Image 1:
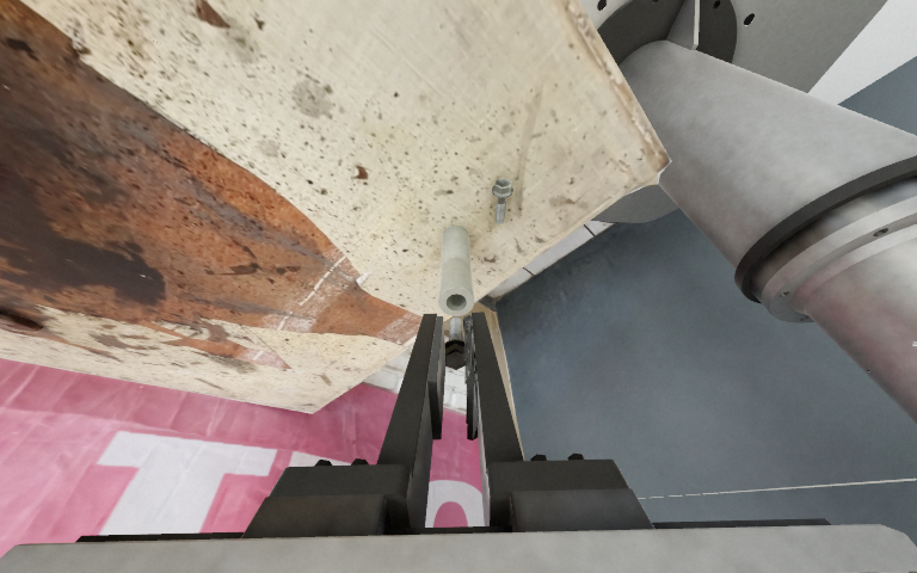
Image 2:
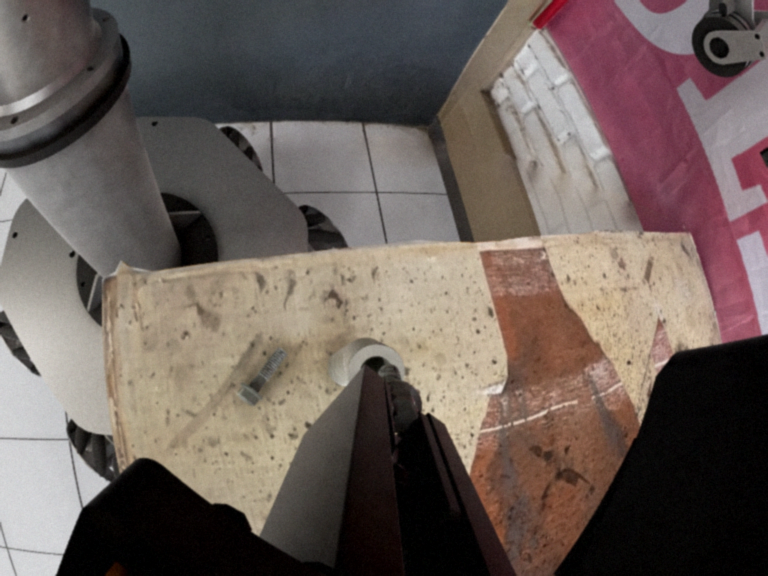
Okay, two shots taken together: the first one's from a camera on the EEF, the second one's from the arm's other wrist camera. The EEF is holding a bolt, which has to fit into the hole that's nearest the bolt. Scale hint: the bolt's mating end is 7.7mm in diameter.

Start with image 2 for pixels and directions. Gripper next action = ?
Swing the bolt's rear end 6 degrees right and 8 degrees up in the image, pivoting on its leading end. Move the bolt 2 mm left. Then push it straight in.
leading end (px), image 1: [456, 322]
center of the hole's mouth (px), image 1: [456, 302]
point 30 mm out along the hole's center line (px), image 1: [456, 333]
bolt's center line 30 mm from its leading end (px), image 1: [455, 351]
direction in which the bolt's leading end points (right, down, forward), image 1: [0.00, -0.38, 0.93]
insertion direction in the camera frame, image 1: [-0.01, -0.54, 0.84]
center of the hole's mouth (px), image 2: [376, 372]
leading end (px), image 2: [388, 374]
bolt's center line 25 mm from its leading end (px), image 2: [393, 399]
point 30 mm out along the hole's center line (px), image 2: [388, 386]
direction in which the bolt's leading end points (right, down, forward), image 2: [-0.04, -0.07, 1.00]
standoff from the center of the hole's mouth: 17 mm
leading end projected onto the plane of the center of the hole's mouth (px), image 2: [381, 367]
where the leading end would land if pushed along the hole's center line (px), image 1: [456, 306]
